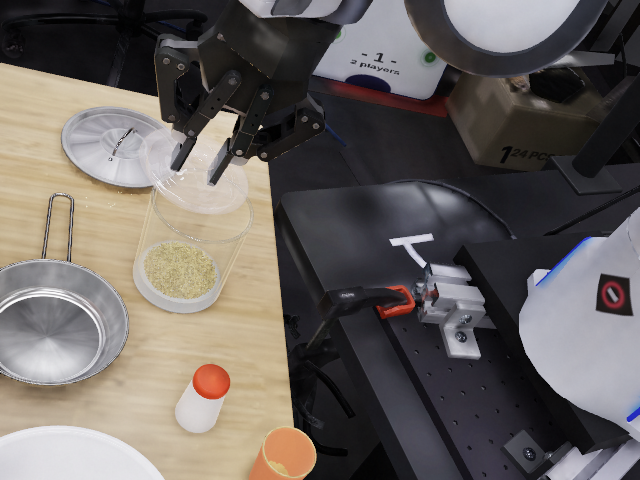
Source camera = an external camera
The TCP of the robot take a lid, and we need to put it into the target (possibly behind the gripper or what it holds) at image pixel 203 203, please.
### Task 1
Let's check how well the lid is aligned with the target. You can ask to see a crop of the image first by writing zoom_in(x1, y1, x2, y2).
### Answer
zoom_in(80, 90, 310, 320)
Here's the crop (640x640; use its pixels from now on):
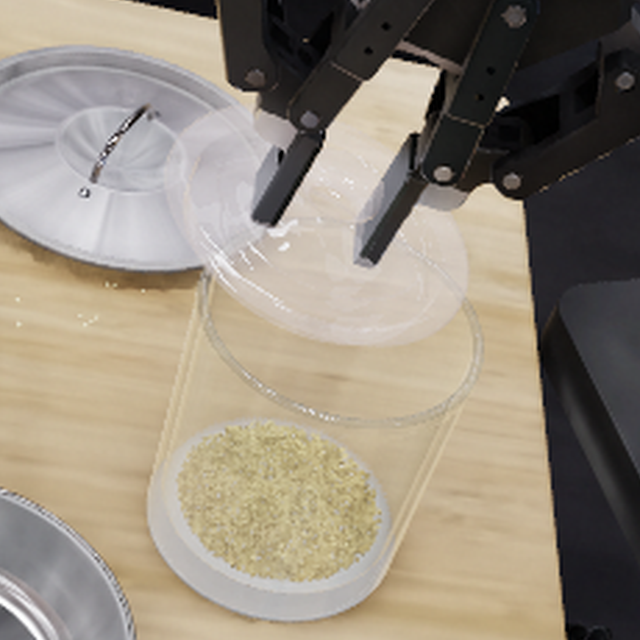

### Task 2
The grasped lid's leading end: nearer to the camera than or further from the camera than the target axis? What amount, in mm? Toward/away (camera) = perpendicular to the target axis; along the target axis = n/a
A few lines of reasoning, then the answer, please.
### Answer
Bottom at [306, 249], target at [344, 316]
Gap along the axis ≈ 17.8 mm
Pushed straight in, it lands at [292, 292]
Its miss has a component of 6.1 px further from the camera
Scale that way ≈ 2.28 px/mm
Offset = 6.1 / 2.28 = 2.7 mm
Final answer: Further, 2.7 mm

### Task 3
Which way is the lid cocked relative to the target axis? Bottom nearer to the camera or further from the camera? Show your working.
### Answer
Bottom at [306, 249]
30 mm back along its center line: [347, 176]
If it were straight, that would be at [331, 172]
The difference has a component of 2.7 px further from the camera
At about 2.24 px/mm, that's 2.7 / 2.24 = 1.2 mm
Its top leans asin(1.2 / 30) = 2° that way, so its bottom points nearer to the camera
Final answer: Nearer

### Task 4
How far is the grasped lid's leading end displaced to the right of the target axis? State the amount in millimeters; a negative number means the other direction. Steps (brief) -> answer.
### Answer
Bottom at [306, 249], target at [344, 316]
Gap along the axis ≈ 17.8 mm
Pushed straight in, it lands at [292, 292]
Its miss has a component of 57.6 px to the left
Scale that way ≈ 3.44 px/mm
Offset = 57.6 / 3.44 = 16.7 mm
Final answer: -16.7

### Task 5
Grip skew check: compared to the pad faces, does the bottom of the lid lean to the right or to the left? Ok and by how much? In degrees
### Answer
0°

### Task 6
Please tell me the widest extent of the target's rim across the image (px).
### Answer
273 px

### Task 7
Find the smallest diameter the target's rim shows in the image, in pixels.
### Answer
181 px

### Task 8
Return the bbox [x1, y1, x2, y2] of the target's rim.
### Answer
[209, 222, 474, 418]

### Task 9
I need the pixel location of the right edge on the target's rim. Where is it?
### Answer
[474, 360]

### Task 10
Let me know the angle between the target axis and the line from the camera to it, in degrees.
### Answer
48°

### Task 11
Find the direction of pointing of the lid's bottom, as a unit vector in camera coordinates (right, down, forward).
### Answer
[-0.49, 0.63, 0.60]
